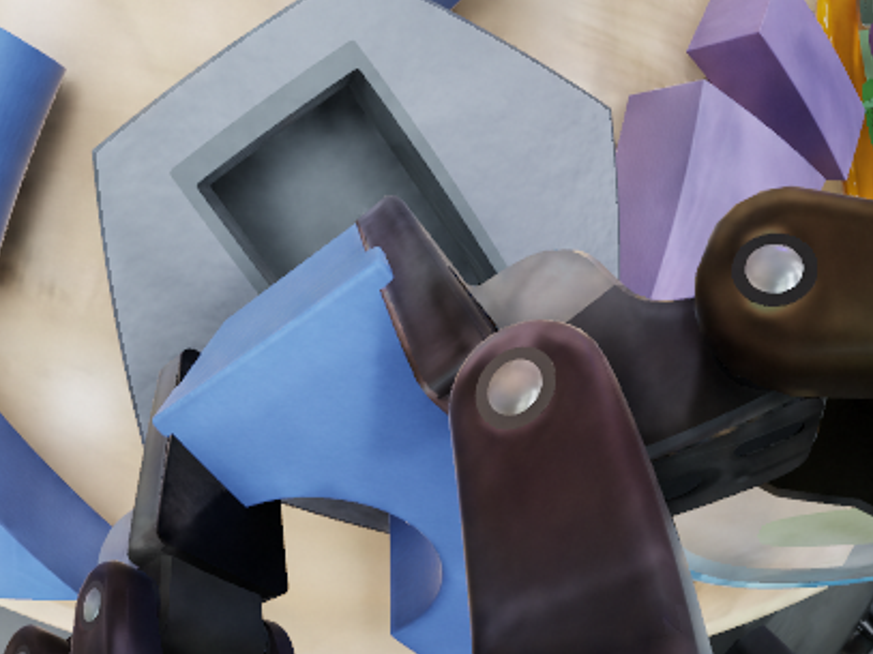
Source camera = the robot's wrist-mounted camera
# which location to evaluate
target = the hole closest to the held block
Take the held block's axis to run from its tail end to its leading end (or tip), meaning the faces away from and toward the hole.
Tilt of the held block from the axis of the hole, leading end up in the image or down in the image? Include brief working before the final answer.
Leading end at (410, 408)
30 mm back along its center line: (420, 505)
If it were straight, that would be at (456, 486)
The difference has a component of 17.5 px down in the image
At about 5.24 px/mm, that's 17.5 / 5.24 = 3.3 mm
Its tail end leans asin(3.3 / 30) = 6° that way, so its leading end points up in the image
Answer: Up
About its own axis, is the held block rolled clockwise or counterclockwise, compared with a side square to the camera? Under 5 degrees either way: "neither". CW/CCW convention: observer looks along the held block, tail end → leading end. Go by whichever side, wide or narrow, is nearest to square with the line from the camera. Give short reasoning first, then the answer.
Across its leading end, its midline runs from (337, 450) to (488, 358)
Square to the camera, that would run from (319, 417) to (500, 395)
So it's rolled about 28° counterclockwise
Answer: Counterclockwise
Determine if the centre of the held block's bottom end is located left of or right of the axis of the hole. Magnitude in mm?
Right, 4.0 mm
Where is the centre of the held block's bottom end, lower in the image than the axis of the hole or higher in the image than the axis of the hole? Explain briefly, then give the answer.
Leading end at (410, 408), hole at (389, 280)
Gap along the axis ≈ 5.4 mm
Pushed straight in, it lands at (404, 397)
Its miss has a component of 118.3 px down in the image
Scale that way ≈ 4.62 px/mm
Offset = 118.3 / 4.62 = 25.6 mm
Answer: Lower
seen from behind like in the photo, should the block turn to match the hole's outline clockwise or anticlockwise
clockwise
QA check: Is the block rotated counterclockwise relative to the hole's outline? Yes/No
Yes
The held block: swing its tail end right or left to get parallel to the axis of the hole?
Right
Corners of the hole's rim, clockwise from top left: (194, 184), (358, 67), (549, 359), (411, 463)
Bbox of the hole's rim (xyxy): [194, 67, 549, 463]
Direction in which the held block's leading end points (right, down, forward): [0.08, -0.23, 0.97]
